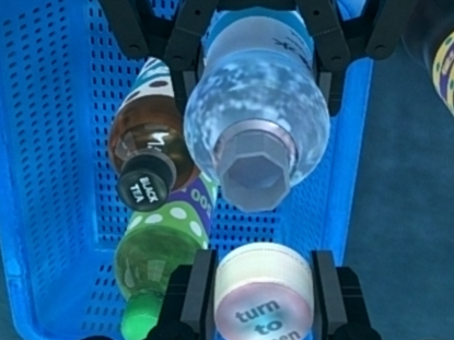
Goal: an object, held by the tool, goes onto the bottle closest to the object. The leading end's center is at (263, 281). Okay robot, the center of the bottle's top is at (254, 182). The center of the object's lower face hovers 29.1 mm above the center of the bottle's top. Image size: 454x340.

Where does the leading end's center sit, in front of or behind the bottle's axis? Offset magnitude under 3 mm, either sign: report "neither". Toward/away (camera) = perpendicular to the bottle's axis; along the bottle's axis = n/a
Behind

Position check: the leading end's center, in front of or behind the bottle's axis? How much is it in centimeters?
1.9 cm behind

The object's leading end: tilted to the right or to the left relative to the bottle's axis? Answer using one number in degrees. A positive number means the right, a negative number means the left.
0

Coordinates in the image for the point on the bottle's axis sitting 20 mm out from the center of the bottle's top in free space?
(253, 215)

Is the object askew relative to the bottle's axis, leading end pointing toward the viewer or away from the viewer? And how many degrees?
0°

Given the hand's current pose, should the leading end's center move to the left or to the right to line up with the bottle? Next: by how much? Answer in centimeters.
0.4 cm left

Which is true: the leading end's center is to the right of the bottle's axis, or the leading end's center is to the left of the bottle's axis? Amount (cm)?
0.4 cm right

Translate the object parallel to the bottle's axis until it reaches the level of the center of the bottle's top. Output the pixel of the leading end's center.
(264, 228)

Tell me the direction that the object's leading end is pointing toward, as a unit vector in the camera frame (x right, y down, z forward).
[0.02, -0.44, 0.90]

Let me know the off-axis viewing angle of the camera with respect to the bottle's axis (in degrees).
31

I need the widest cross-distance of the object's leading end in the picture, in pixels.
98

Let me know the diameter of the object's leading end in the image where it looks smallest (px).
77
